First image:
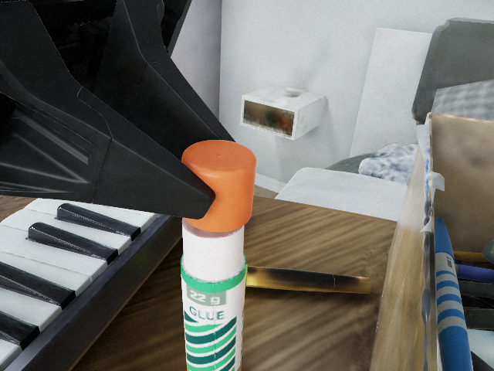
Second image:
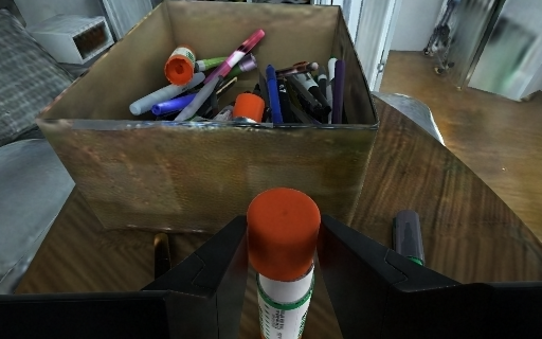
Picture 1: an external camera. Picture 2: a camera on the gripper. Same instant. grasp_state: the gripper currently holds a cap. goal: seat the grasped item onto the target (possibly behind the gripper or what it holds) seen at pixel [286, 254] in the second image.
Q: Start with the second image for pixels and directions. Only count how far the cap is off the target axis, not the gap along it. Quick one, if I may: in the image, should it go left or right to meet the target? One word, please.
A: right
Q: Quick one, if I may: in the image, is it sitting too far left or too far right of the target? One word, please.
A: left
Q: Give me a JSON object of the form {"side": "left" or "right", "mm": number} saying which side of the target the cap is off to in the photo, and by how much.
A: {"side": "left", "mm": 2.5}
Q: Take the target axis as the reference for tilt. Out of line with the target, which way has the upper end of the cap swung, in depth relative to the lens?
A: Away from the lens
